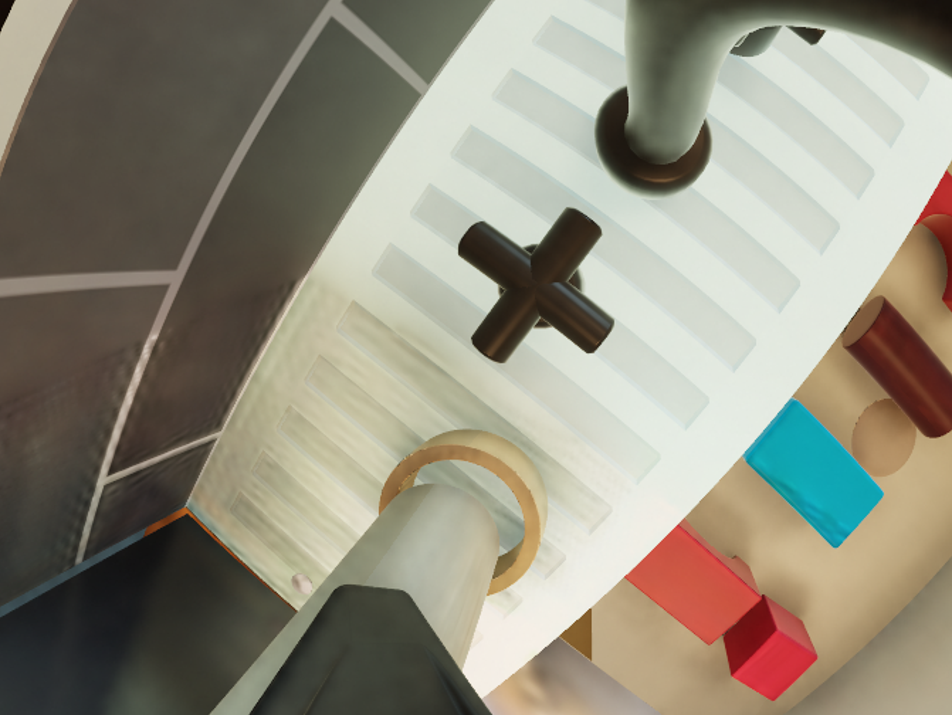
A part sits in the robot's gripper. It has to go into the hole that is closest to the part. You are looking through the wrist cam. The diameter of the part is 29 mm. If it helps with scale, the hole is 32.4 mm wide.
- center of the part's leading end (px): [438, 540]
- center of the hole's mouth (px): [456, 525]
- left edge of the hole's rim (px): [392, 516]
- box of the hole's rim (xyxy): [393, 460, 524, 585]
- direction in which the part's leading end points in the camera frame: [0.26, -0.24, 0.93]
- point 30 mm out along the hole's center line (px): [414, 586]
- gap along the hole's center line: 4 mm
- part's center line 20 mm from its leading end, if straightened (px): [409, 580]
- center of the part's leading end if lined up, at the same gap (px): [451, 532]
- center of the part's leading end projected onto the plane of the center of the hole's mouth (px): [443, 533]
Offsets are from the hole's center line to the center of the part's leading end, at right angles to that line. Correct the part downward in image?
No
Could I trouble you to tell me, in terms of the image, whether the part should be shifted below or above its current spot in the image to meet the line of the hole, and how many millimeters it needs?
Above, 3 mm
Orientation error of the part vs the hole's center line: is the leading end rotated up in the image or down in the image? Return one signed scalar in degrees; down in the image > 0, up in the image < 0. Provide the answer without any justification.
-1
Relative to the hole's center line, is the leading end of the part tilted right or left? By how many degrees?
left, 4 degrees
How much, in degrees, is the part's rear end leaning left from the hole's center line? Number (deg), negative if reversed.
-4
